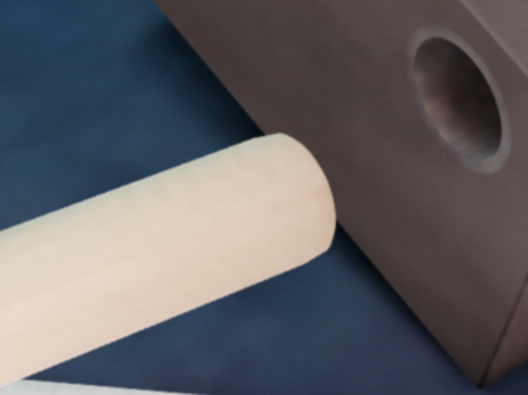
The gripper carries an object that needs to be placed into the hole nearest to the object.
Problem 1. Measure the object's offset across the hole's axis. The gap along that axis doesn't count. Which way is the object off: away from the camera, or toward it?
away
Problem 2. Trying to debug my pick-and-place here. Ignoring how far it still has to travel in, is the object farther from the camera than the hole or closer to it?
Farther
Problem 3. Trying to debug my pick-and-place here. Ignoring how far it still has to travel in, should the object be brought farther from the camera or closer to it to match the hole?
Closer
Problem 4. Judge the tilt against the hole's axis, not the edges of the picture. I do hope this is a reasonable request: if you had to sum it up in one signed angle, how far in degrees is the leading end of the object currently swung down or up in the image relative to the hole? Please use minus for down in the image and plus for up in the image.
-5.9°
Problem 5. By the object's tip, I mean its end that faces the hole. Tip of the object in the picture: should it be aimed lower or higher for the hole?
higher
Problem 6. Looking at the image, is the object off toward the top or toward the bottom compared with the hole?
It's off toward the bottom of the image.
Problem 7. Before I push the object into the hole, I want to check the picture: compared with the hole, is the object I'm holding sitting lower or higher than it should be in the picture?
lower
